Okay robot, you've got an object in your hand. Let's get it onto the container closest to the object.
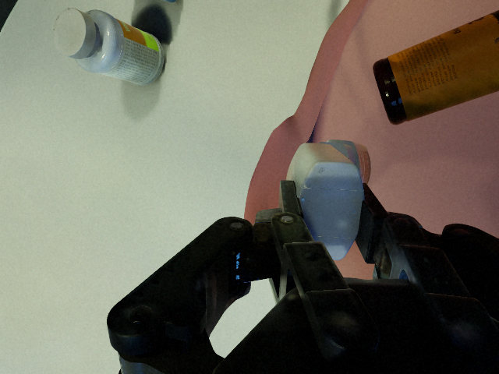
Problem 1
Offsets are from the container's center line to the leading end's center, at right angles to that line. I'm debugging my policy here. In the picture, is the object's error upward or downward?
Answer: Downward

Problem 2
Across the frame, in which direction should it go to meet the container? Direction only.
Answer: right

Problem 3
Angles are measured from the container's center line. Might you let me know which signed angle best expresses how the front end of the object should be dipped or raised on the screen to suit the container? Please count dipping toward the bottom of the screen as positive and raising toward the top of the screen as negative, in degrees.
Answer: +13°

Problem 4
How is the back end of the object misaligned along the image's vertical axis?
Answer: Tilted down

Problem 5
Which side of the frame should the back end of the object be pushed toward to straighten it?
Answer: Left

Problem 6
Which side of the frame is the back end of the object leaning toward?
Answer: Right

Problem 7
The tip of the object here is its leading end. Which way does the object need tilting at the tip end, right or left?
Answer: Right
